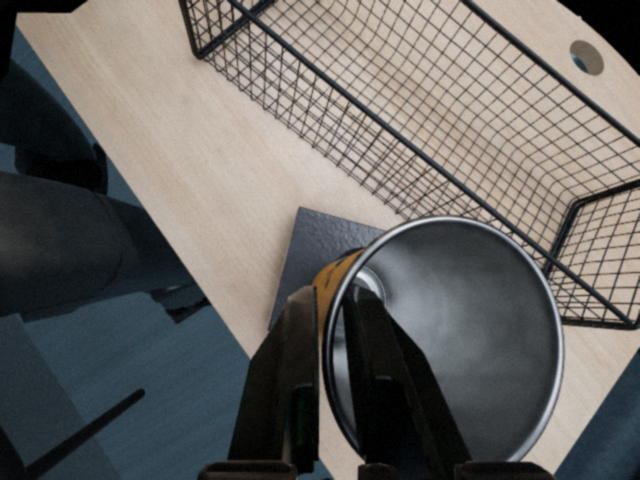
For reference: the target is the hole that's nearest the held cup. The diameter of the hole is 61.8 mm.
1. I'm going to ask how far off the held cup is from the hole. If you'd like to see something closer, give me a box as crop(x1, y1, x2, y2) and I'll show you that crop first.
crop(250, 190, 510, 450)
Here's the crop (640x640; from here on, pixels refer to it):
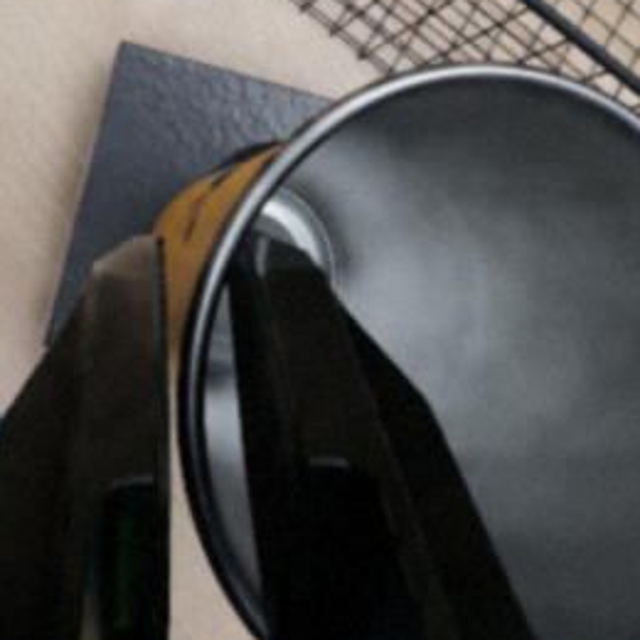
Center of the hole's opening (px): (287, 243)
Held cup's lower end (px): (243, 274)
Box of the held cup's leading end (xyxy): [142, 172, 338, 379]
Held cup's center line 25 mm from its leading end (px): (273, 287)
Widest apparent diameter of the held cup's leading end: 207 px
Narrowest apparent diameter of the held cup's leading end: 194 px
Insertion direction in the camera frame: [-0.20, 0.22, 0.95]
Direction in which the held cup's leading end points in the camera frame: [-0.20, 0.08, 0.98]
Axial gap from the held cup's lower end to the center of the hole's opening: 4.0 mm
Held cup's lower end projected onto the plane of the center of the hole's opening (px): (239, 274)

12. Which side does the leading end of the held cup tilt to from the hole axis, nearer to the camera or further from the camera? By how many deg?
1 degree further

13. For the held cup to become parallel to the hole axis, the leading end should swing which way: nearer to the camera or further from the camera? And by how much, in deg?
1 degree nearer

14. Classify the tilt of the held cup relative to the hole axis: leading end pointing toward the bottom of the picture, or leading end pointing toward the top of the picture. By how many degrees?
8 degrees up

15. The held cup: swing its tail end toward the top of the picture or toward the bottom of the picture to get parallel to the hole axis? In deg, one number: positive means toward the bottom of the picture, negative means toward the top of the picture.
-8

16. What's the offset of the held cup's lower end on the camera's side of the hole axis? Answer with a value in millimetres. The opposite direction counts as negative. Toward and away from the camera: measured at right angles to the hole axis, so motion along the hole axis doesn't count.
15.9

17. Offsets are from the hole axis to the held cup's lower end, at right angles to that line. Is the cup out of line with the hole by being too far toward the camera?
Yes
